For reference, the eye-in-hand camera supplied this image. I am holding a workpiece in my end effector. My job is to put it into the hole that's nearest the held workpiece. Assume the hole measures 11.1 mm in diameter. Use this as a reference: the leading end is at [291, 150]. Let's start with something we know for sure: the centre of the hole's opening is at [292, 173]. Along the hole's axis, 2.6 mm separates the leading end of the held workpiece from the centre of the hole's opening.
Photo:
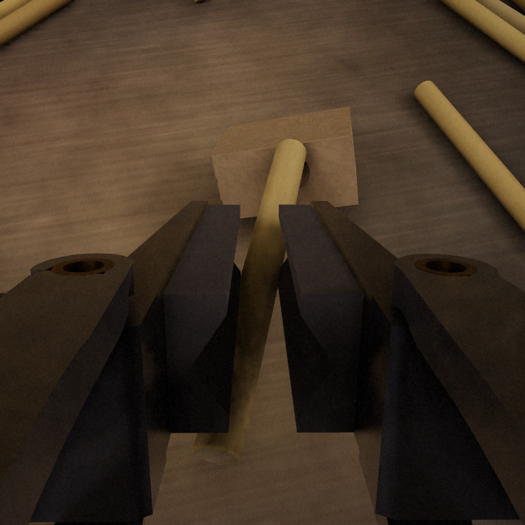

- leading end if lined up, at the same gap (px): [291, 176]
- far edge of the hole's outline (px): [288, 189]
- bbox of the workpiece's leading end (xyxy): [276, 137, 306, 163]

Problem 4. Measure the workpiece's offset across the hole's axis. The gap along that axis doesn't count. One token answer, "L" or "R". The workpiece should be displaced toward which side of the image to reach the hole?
R

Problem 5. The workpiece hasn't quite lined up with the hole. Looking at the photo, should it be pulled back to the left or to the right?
It should be pulled back to the right.
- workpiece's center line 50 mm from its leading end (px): [259, 279]
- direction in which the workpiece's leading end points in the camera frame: [0.19, -0.76, 0.63]

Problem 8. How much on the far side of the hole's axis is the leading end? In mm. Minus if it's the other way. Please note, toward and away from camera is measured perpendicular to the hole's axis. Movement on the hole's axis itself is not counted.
-8

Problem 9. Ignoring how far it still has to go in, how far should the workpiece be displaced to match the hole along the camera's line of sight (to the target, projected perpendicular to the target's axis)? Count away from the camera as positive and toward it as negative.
+8 mm
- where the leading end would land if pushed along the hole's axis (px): [292, 148]
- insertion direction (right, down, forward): [0.13, -0.51, 0.85]
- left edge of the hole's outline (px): [274, 169]

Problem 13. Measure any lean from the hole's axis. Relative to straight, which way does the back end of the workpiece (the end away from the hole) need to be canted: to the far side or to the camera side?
Camera side

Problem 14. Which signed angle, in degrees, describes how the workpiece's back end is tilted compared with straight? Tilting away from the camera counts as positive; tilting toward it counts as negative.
+19°
